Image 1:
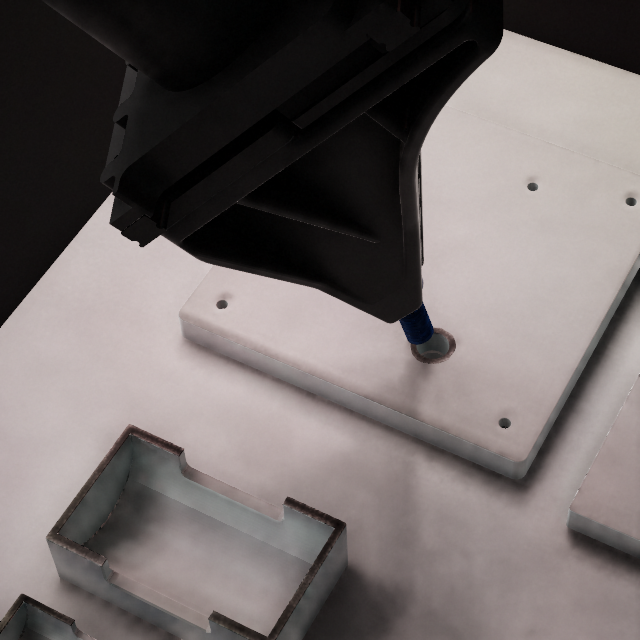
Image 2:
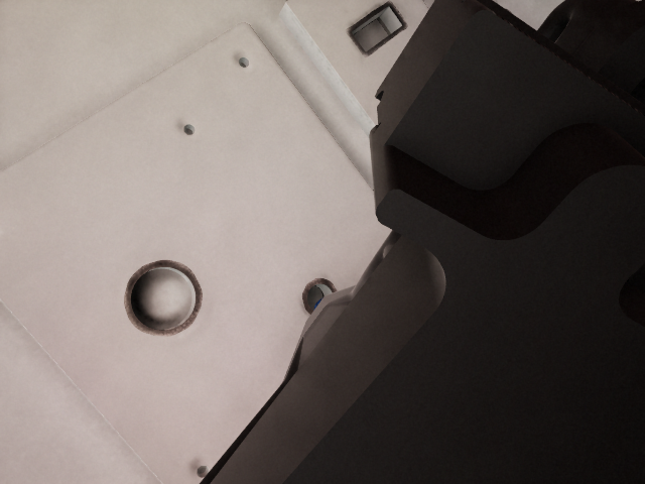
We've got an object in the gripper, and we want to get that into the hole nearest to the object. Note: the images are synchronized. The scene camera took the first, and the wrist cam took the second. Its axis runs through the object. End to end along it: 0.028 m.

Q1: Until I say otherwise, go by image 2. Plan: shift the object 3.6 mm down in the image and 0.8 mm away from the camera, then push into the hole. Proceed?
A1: Not yet. That move goes the wrong way. Tilt the object's tail end 12.4 deg up in the image and 9.5 deg away from the camera, pivoting on its leading end. Move the object 3.6 mm up in the image and 0.8 mm away from the camera. Then push it straight in.
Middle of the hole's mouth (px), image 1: (432, 345)
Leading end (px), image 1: (420, 333)
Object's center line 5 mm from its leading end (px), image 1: (415, 322)
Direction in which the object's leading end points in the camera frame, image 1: [0.30, 0.62, 0.72]
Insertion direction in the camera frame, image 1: [0.04, 0.60, 0.80]
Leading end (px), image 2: (326, 309)
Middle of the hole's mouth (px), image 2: (320, 298)
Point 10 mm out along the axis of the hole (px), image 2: (332, 297)
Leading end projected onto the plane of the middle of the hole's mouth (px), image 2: (318, 309)
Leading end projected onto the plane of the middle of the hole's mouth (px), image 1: (420, 347)
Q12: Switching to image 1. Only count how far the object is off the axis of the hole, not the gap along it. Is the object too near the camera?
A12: Yes
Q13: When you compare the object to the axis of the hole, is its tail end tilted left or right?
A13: Left
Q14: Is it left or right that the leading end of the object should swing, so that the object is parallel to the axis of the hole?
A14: Left
